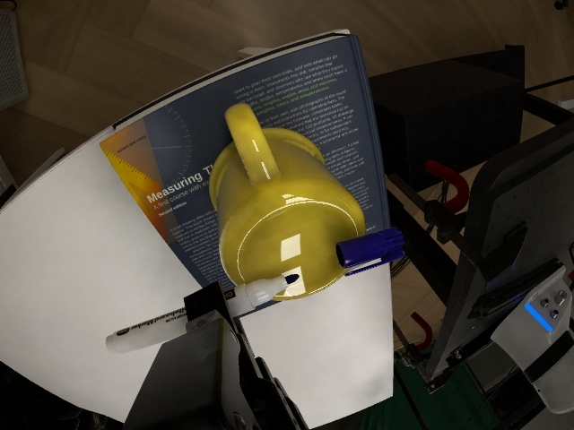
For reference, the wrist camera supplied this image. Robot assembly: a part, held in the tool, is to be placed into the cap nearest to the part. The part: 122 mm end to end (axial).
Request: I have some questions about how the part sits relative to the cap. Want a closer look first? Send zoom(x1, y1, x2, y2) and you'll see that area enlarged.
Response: zoom(250, 190, 400, 340)
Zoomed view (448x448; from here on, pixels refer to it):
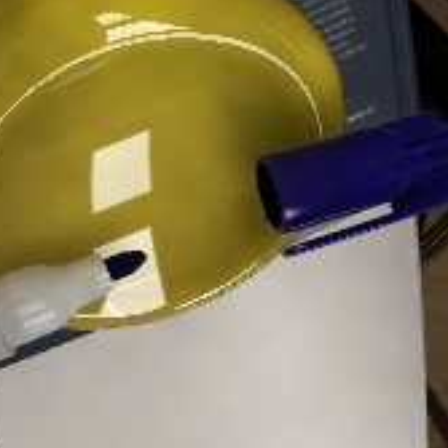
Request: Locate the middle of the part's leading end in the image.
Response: (146, 254)
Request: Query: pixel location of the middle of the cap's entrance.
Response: (269, 195)
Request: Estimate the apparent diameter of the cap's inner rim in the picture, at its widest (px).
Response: 69 px
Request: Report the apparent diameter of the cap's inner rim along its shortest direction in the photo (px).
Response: 18 px
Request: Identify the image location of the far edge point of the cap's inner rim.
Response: (260, 198)
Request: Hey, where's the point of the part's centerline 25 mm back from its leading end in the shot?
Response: (16, 308)
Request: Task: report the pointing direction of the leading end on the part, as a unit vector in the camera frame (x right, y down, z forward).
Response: [0.92, -0.38, 0.10]
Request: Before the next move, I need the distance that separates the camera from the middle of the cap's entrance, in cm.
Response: 16.1 cm
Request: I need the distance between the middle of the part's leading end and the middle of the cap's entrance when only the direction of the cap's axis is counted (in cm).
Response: 2.53 cm
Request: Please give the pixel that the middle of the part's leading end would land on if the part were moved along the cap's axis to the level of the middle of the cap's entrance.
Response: (280, 218)
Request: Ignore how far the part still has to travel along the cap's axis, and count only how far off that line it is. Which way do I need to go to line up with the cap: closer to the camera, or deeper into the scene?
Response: Deeper into the scene.
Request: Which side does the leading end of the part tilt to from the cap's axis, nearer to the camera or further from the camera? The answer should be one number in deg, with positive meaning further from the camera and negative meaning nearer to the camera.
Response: -3
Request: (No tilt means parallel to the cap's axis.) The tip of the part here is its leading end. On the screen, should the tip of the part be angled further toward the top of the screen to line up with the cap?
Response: No
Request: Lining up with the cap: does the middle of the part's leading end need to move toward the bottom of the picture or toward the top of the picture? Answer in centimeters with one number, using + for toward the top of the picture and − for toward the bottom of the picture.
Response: +0.47
